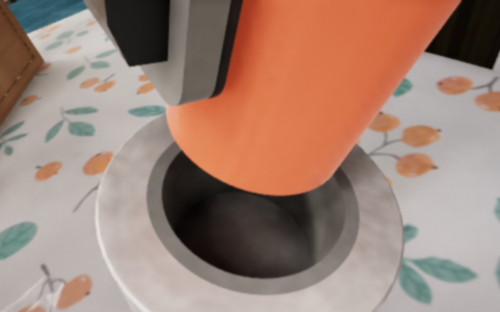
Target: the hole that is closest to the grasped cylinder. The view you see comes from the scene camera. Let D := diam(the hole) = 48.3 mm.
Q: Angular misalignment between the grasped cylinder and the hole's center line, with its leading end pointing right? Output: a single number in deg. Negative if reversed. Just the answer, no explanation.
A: -6.9
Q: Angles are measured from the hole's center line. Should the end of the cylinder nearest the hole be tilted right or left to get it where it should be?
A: right
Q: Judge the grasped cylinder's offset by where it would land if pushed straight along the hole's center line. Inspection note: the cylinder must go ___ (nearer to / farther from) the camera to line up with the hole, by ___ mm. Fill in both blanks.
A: Nearer to, 10.9 mm
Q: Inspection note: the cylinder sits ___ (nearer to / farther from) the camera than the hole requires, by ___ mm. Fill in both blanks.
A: Farther from, 10.9 mm
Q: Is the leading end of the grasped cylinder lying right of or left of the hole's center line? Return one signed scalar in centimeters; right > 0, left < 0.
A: -0.35
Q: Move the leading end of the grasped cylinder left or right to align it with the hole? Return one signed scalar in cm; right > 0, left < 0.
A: 0.35
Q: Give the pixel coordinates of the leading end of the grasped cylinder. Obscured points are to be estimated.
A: [255, 126]
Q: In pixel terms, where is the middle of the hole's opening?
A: [254, 191]
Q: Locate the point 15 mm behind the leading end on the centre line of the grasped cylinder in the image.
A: [274, 73]
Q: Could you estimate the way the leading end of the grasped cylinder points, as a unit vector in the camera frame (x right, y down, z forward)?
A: [-0.22, 0.55, 0.80]
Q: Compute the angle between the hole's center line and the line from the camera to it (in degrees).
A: 38.8
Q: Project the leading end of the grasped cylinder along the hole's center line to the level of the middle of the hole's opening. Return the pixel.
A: [248, 159]
